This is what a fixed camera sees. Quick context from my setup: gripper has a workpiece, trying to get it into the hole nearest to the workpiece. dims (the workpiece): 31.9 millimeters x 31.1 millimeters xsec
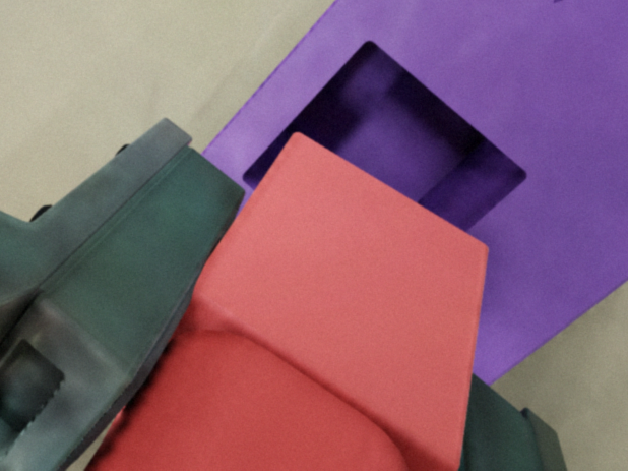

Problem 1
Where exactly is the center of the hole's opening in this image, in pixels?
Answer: [375, 176]
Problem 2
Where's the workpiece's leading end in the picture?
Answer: [338, 259]
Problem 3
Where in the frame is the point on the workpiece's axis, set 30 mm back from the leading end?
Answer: [279, 401]
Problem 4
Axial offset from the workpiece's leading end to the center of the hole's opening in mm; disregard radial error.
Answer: 15 mm
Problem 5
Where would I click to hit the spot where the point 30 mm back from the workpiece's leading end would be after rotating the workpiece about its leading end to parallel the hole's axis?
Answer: [308, 374]
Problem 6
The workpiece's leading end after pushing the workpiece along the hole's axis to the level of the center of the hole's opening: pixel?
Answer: [349, 221]
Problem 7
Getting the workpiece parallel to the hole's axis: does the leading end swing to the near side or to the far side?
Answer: far side
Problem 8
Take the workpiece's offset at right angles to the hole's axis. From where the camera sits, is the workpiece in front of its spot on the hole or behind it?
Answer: behind
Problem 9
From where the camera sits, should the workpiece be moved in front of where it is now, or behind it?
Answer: in front
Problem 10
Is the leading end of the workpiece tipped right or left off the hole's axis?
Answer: right
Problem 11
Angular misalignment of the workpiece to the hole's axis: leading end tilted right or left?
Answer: right
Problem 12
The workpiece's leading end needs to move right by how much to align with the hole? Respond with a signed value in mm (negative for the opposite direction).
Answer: 2
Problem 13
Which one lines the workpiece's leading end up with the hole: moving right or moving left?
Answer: right
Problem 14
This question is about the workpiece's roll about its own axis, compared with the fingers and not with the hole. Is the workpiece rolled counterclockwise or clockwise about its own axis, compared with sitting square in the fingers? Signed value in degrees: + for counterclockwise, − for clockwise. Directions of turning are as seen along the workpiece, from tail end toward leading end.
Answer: 8.4
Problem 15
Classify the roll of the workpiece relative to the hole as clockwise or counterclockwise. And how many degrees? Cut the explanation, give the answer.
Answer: counterclockwise, 11.6 degrees
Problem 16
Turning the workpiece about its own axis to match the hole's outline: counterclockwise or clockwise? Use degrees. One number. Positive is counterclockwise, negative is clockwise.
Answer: -11.6
